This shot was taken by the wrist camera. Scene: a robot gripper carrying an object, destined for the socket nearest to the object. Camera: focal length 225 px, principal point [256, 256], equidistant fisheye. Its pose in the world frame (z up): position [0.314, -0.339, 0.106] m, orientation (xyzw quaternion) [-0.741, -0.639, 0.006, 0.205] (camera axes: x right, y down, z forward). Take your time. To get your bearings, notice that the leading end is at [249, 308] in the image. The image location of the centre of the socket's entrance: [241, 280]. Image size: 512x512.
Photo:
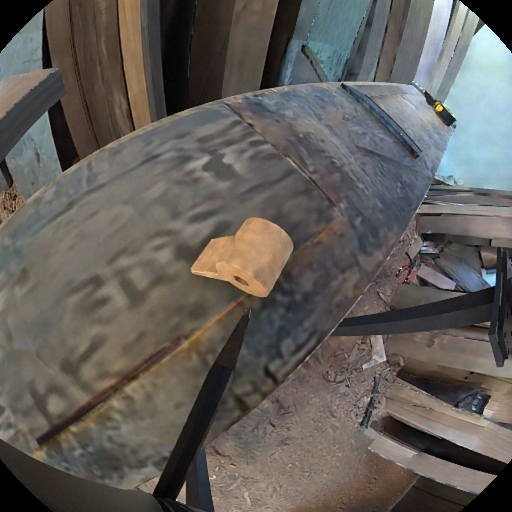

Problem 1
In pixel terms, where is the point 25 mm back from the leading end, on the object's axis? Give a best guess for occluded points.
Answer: [218, 380]
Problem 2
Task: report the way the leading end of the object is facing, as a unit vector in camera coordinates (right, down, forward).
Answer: [0.36, -0.80, 0.48]
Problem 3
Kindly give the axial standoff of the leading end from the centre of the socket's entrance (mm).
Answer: 6.5
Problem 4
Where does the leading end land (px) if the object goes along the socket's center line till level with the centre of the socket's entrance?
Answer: [259, 291]
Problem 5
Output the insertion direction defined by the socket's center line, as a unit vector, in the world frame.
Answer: [-0.76, 0.65, 0.00]
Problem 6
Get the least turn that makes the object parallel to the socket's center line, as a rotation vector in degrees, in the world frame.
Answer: [4, 4, -6]
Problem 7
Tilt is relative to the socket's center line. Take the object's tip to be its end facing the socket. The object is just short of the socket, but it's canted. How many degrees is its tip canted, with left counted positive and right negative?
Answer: +7°
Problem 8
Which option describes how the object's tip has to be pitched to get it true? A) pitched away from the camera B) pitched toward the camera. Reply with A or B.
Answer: B
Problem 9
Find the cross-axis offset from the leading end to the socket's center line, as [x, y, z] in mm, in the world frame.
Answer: [-4.5, -5.2, -1.1]
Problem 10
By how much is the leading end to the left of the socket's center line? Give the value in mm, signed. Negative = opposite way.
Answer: -6.9
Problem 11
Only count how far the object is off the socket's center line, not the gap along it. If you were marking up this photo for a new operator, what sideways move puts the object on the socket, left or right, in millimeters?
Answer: Left, 6.9 mm
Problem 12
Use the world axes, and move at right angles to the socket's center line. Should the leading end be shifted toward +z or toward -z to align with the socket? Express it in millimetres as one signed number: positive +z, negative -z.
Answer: -1.1
